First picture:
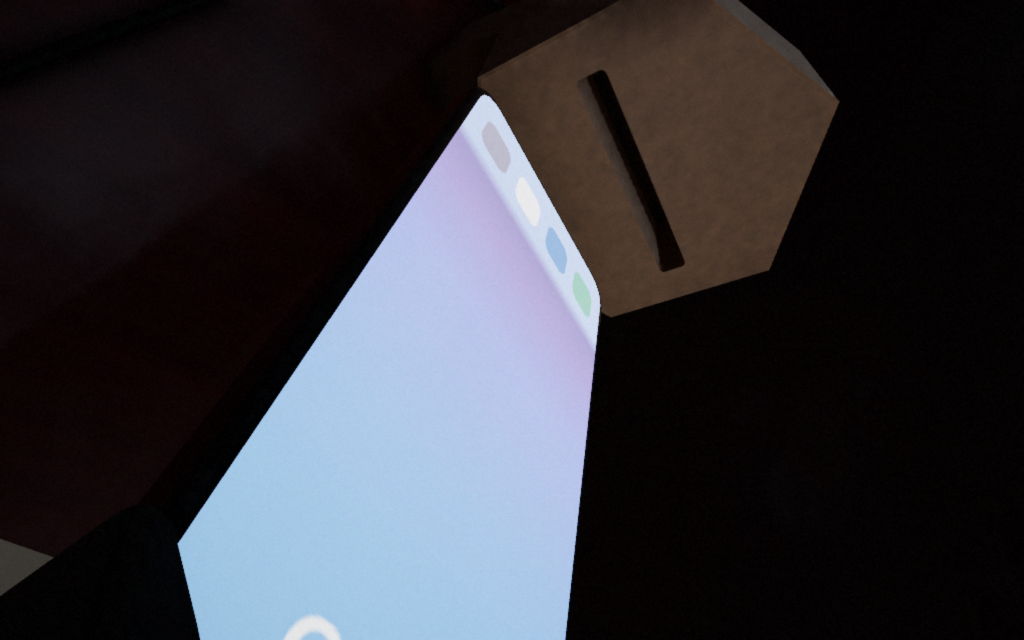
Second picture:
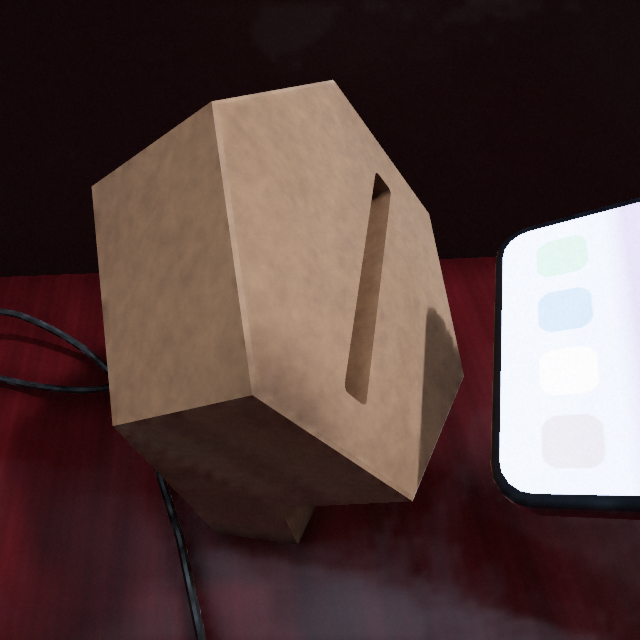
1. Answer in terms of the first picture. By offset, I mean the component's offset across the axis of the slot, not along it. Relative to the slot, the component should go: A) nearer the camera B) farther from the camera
B

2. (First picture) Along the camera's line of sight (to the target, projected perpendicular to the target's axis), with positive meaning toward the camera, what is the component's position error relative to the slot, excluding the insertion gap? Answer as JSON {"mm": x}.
{"mm": 6.9}

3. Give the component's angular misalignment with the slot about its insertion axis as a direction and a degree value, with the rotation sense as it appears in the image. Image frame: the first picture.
anticlockwise 2 deg

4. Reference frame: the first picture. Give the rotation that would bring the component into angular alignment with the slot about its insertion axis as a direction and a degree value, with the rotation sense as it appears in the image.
clockwise 2 deg

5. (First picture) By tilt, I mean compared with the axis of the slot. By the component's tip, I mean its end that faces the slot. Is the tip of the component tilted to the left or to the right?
The tip is tilted to the right.

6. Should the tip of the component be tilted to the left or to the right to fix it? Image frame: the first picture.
The tip should be tilted to the left.

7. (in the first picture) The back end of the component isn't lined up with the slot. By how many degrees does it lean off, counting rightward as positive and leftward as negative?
-3°

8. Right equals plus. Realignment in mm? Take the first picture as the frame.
29.8 mm

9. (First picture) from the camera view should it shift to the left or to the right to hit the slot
to the right

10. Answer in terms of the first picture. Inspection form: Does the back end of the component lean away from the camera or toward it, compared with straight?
The back end leans 3° toward the camera.

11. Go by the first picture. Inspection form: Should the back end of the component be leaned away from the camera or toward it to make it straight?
The back end should be leaned 3° away from the camera.
